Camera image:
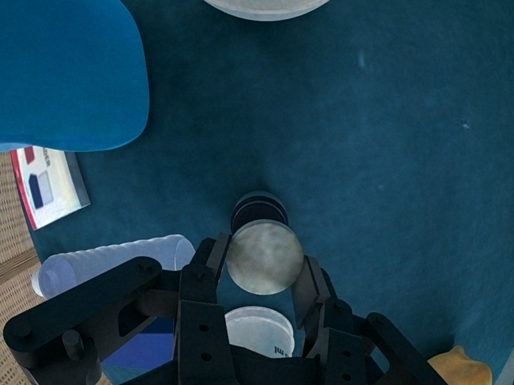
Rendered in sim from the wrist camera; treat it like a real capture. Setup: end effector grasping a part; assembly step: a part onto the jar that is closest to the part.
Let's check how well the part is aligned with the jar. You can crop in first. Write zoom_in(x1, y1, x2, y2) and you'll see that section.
zoom_in(190, 180, 330, 320)
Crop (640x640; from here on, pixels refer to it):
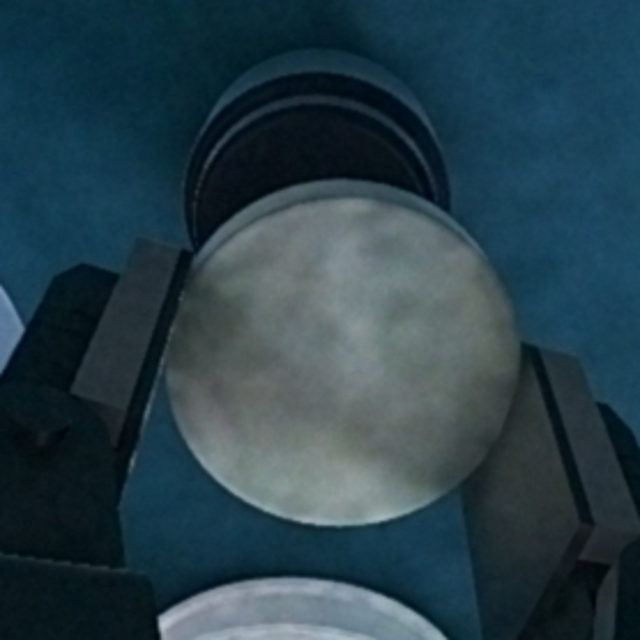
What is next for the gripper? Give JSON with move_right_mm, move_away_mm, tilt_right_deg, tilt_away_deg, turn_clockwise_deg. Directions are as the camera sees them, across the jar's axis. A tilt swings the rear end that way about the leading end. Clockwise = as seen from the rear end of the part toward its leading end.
{"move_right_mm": -3.3, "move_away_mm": -5.7, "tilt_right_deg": -2, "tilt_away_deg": 5, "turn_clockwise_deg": 0}
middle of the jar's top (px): (315, 227)
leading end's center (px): (340, 341)
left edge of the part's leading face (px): (172, 340)
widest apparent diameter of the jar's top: 246 px
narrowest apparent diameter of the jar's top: 229 px
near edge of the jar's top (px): (316, 107)
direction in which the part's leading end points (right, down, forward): [-0.02, -0.09, 1.00]
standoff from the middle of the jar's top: 26.0 mm
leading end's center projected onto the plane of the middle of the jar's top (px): (338, 266)
